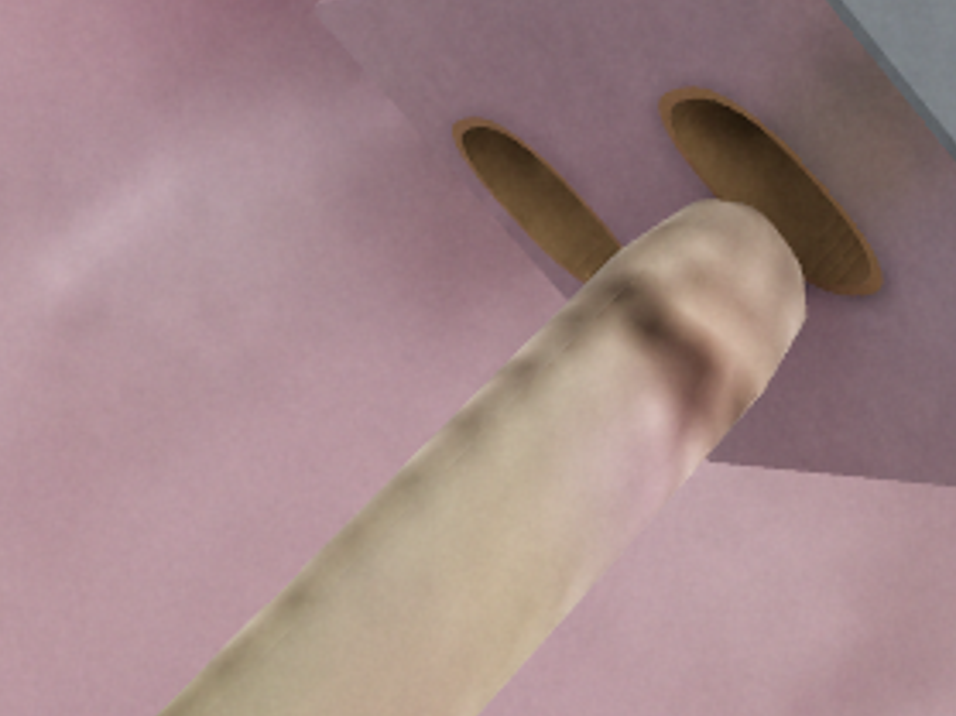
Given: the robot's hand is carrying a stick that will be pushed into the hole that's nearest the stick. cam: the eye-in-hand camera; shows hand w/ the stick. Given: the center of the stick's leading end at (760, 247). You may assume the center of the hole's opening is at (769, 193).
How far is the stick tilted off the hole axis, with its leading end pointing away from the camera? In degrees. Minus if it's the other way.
14.5

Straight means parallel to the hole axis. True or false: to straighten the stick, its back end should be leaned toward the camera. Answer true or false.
false

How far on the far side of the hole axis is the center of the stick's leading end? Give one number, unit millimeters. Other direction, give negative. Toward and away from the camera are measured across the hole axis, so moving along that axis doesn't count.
3

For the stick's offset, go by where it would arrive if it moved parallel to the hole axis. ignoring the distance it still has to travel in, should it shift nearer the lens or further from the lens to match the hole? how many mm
nearer the lens, 3 mm

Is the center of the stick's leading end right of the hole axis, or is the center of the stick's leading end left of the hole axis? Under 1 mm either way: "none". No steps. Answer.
Right

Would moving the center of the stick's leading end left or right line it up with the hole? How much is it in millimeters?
2 mm left
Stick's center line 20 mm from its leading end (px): (603, 414)
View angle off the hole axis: 67.4°
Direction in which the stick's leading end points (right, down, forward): [0.56, -0.57, 0.61]
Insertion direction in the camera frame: [0.62, -0.68, 0.39]
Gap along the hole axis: 2 mm
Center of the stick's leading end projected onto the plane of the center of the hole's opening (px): (780, 225)
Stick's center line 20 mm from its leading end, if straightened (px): (588, 441)
